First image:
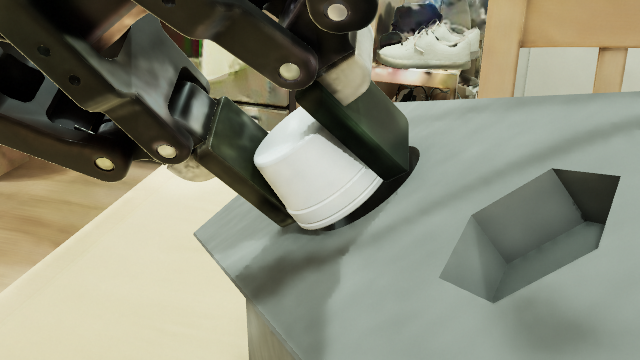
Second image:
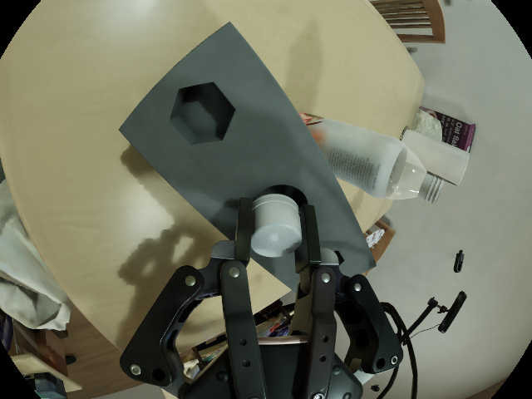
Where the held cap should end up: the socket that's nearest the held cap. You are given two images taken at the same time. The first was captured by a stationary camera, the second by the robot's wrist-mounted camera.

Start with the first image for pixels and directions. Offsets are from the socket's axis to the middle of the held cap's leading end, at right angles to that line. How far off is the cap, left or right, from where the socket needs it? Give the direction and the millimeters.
4.9 mm left
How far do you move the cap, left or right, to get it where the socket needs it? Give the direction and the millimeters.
4.9 mm right
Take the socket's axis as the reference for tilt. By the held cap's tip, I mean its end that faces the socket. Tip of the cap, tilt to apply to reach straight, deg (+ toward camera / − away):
4.5°
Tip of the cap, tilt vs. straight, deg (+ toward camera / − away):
-4.5°
